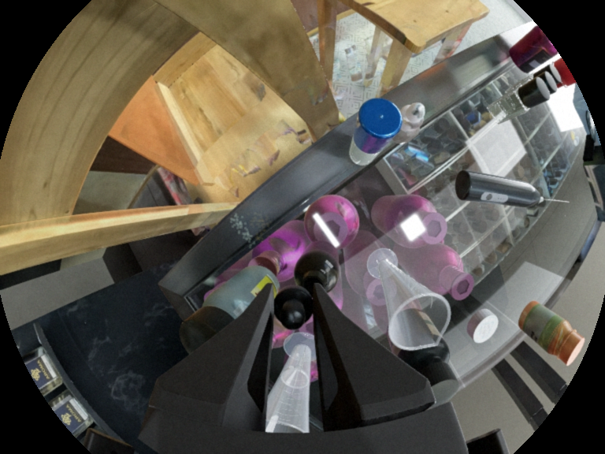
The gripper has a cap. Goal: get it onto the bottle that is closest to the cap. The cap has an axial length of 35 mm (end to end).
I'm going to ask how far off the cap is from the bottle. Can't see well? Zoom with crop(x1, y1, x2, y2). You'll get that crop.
crop(250, 230, 370, 350)
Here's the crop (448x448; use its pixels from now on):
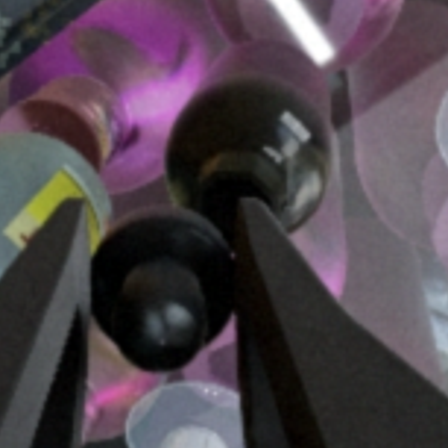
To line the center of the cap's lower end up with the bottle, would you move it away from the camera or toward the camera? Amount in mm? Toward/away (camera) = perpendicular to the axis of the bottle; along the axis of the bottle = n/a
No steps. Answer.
5 mm toward
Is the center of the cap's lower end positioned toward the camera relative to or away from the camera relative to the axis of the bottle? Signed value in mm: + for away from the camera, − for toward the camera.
5
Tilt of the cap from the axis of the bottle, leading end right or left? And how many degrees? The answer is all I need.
5° left
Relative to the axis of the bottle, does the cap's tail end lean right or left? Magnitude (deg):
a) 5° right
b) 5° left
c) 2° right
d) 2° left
a
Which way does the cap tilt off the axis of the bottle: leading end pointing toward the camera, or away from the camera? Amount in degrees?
17° away
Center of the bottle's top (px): (233, 213)
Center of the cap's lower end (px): (163, 271)
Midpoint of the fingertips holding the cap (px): (161, 231)
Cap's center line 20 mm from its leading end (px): (160, 306)
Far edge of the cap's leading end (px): (142, 333)
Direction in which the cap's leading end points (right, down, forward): [-0.03, 0.12, 0.99]
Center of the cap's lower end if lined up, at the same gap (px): (218, 263)
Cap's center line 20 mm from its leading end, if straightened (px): (134, 337)
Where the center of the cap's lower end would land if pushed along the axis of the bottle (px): (184, 221)
